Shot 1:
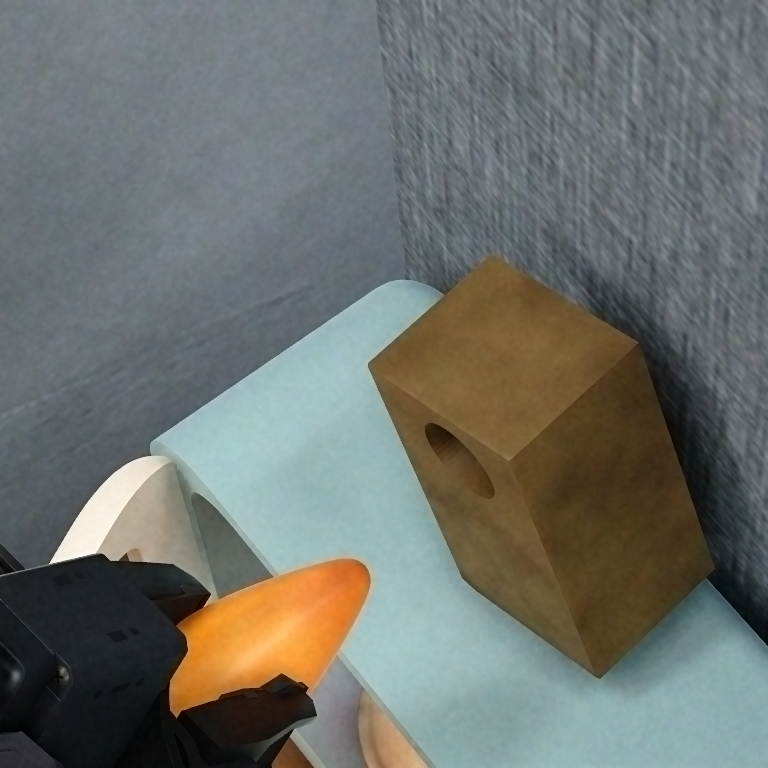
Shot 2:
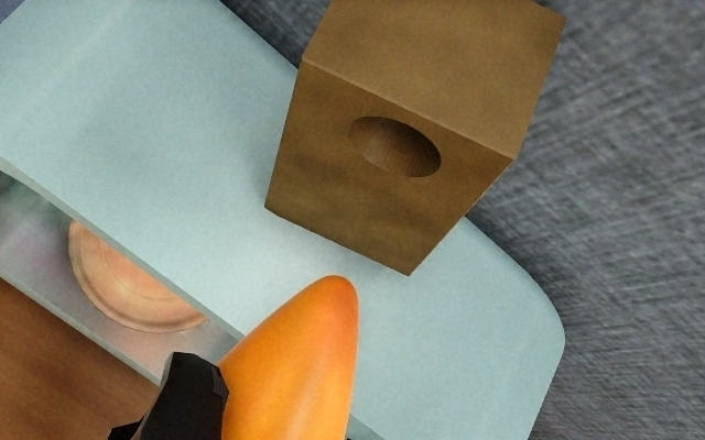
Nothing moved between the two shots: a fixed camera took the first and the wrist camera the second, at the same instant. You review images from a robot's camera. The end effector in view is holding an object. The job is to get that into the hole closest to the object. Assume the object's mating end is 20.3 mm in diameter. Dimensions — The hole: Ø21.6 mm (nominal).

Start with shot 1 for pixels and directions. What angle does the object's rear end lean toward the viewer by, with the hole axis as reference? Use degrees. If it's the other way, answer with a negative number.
-3
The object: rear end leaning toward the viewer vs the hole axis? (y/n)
no
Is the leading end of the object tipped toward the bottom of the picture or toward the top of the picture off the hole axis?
down
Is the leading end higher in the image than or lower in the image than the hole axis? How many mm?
lower, 3 mm
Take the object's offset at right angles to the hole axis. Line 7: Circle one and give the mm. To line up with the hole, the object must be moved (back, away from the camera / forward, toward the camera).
Forward, toward the camera, 1 mm
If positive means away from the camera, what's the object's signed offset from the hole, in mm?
+1 mm
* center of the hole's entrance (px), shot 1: (459, 461)
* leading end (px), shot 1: (365, 566)
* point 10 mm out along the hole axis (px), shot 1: (426, 490)
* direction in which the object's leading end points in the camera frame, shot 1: [0.76, -0.61, 0.24]
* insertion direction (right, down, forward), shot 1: [0.72, -0.64, 0.29]
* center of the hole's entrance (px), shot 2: (393, 148)
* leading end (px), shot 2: (344, 278)
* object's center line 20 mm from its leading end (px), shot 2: (298, 364)
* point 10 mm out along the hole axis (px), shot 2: (377, 185)
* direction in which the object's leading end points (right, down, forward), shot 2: [0.44, -0.80, 0.41]
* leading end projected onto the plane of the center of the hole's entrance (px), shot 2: (397, 157)
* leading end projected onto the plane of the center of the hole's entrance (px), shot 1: (468, 473)
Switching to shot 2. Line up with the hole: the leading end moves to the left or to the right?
left
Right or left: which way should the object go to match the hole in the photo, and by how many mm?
Left, 2 mm
